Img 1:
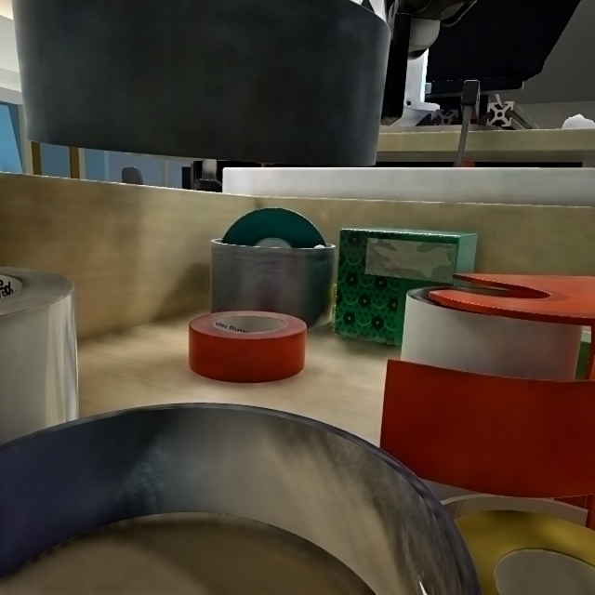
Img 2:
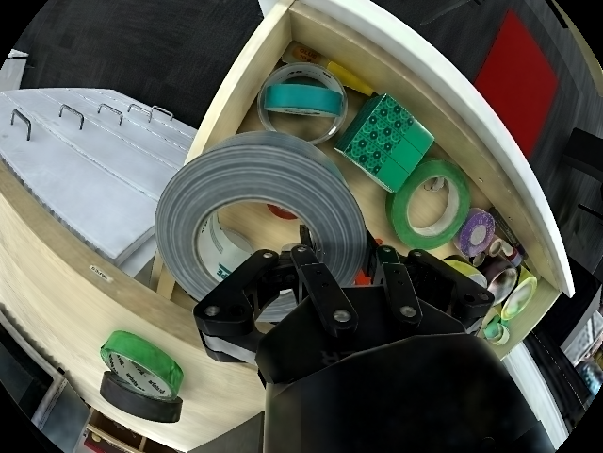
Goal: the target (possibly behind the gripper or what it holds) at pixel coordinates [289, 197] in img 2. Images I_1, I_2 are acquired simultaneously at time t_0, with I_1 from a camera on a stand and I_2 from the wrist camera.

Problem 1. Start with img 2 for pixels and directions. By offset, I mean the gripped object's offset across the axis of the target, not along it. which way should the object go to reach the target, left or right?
right
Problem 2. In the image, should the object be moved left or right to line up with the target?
Right
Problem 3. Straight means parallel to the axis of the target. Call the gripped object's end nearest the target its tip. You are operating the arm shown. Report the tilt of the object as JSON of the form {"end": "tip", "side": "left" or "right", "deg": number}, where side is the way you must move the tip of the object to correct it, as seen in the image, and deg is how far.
{"end": "tip", "side": "right", "deg": 3}
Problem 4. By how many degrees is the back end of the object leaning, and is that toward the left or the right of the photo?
3°, toward the right.
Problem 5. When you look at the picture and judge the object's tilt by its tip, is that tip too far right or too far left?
The tip is too far left.
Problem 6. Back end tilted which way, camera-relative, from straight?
Away from the camera.
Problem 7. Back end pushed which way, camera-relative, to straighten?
Toward the camera.
